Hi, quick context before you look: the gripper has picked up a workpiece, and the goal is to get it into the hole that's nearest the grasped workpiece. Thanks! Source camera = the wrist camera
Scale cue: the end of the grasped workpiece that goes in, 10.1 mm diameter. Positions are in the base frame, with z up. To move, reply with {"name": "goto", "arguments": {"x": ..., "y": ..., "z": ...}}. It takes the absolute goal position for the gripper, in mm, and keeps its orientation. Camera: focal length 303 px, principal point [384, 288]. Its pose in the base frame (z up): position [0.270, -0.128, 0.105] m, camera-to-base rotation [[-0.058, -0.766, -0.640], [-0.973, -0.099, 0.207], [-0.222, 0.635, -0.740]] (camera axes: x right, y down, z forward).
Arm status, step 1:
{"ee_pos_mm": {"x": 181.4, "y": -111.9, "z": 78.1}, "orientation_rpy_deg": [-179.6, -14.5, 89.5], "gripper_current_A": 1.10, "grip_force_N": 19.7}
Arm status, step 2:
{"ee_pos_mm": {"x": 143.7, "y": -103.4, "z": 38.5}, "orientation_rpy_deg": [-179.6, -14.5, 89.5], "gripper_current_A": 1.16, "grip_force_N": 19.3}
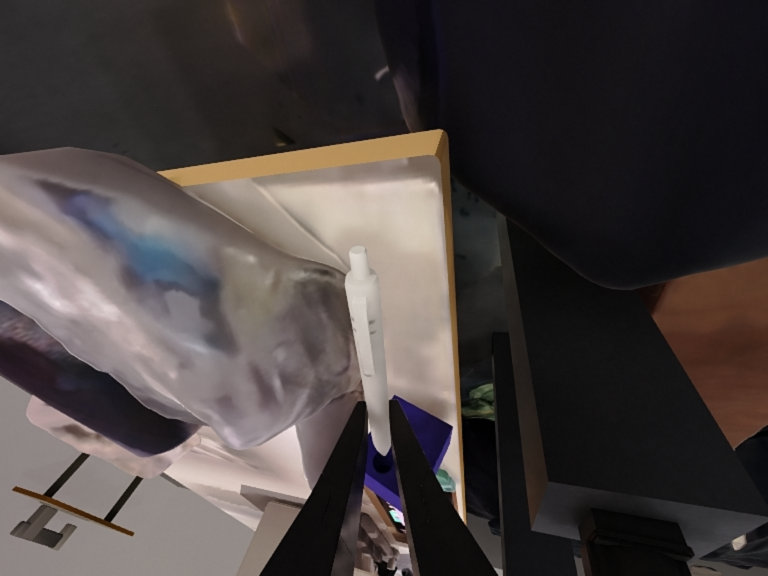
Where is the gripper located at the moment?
{"x": 143.7, "y": -103.4, "z": 38.5}
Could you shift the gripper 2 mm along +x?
{"name": "goto", "arguments": {"x": 145.7, "y": -103.4, "z": 38.5}}
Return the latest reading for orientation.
[-179.6, -14.5, 89.5]
